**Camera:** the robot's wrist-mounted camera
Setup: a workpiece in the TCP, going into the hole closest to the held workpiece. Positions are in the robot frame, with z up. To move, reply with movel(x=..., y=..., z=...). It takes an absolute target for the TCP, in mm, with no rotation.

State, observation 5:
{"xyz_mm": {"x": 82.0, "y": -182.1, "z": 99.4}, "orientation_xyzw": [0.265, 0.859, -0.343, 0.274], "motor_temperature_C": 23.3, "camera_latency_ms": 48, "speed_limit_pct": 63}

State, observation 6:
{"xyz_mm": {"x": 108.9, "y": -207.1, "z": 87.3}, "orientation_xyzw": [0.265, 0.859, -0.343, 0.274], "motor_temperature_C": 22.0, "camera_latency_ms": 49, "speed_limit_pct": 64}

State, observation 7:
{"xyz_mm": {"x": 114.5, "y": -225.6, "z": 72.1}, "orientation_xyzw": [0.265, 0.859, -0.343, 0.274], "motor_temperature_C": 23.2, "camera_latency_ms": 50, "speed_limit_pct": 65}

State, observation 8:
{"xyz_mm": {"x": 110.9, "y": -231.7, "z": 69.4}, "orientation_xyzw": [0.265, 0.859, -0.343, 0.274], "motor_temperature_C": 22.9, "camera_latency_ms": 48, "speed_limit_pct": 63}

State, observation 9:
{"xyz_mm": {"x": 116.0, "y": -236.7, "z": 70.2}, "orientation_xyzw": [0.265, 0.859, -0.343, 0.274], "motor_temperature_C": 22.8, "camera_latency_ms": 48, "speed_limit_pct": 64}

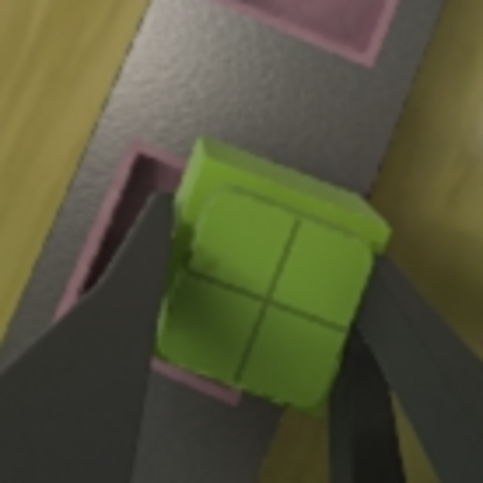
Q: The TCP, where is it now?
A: {"x": 116.0, "y": -236.7, "z": 70.2}
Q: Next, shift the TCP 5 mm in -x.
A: movel(x=111.0, y=-236.7, z=70.2)
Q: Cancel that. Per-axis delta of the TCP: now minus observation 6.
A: {"x": 7.1, "y": -29.6, "z": -17.1}
